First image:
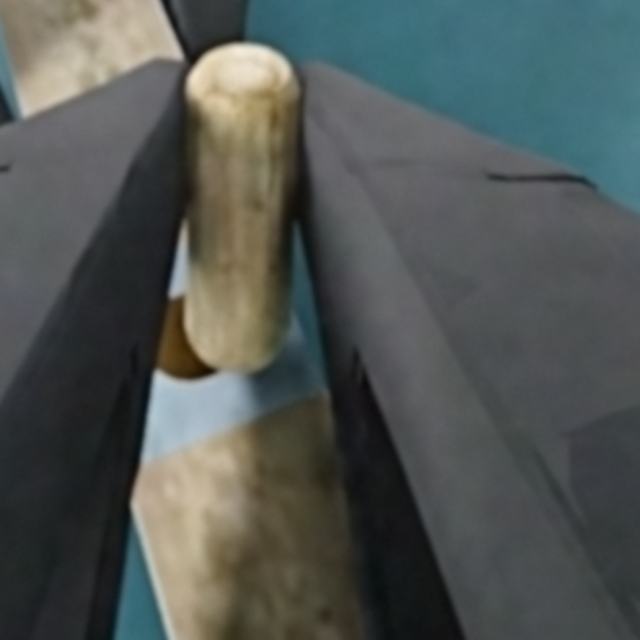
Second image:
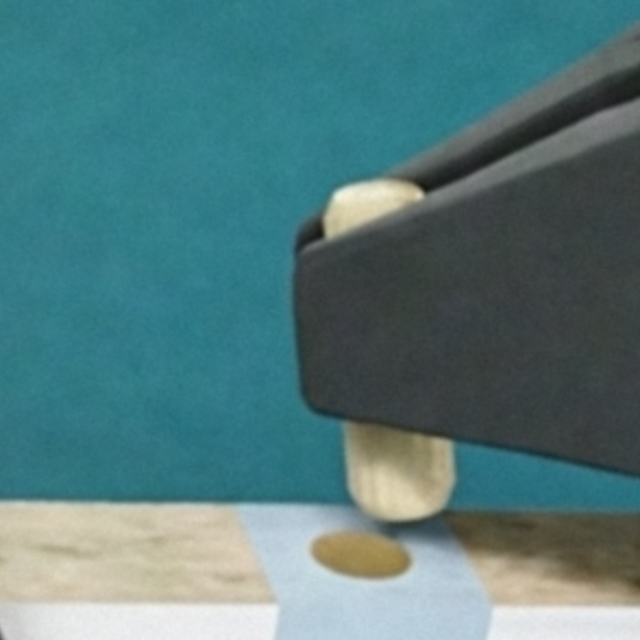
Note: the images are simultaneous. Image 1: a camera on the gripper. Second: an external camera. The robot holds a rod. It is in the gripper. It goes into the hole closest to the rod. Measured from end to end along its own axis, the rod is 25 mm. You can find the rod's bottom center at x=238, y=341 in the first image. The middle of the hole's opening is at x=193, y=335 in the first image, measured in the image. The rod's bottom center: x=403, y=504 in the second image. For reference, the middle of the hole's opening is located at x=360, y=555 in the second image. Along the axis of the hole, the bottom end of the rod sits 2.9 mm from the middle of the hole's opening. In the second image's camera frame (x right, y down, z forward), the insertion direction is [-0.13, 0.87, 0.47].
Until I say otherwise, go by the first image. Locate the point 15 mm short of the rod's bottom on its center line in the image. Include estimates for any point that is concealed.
x=241, y=184
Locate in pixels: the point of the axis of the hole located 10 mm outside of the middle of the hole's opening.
x=178, y=260
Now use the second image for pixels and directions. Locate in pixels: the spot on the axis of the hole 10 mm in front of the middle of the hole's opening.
x=377, y=438
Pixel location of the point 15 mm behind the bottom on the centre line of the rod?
x=387, y=318
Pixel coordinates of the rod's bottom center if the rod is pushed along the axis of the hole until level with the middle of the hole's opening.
x=398, y=538
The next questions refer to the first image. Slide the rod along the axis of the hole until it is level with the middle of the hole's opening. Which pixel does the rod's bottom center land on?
x=242, y=362
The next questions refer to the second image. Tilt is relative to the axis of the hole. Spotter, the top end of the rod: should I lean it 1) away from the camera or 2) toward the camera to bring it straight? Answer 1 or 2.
2
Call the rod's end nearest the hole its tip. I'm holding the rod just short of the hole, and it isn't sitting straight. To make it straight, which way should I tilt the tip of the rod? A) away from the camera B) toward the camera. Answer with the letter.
A
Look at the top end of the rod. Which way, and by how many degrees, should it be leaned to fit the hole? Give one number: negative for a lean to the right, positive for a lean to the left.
-13°
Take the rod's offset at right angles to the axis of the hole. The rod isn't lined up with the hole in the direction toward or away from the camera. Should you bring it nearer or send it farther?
Nearer
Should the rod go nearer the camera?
Yes
